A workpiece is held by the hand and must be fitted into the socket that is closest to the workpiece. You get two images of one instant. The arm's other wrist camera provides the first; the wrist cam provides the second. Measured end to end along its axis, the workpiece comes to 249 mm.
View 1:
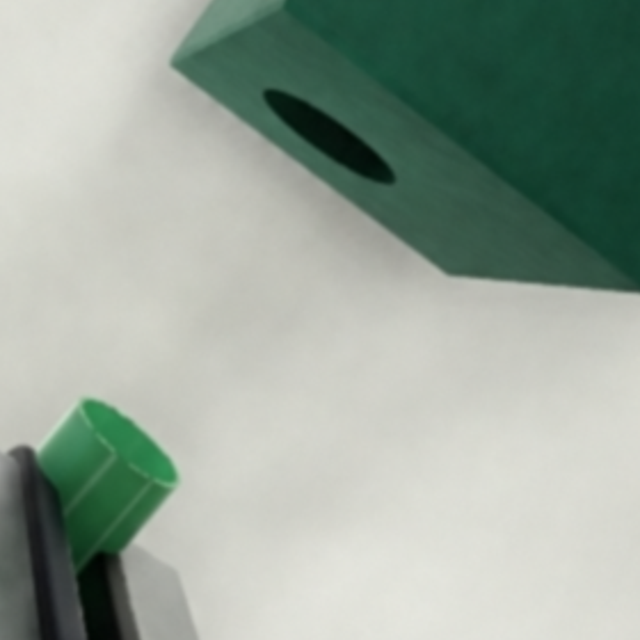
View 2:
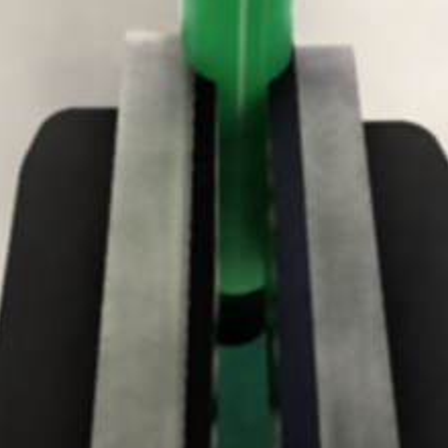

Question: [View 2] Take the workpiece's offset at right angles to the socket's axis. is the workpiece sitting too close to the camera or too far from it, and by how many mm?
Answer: too close to the camera, 2.5 mm
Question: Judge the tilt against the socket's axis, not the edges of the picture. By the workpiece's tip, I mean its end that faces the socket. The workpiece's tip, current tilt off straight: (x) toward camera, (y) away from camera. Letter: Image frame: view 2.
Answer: x
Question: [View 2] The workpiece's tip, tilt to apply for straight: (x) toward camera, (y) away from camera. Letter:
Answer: y
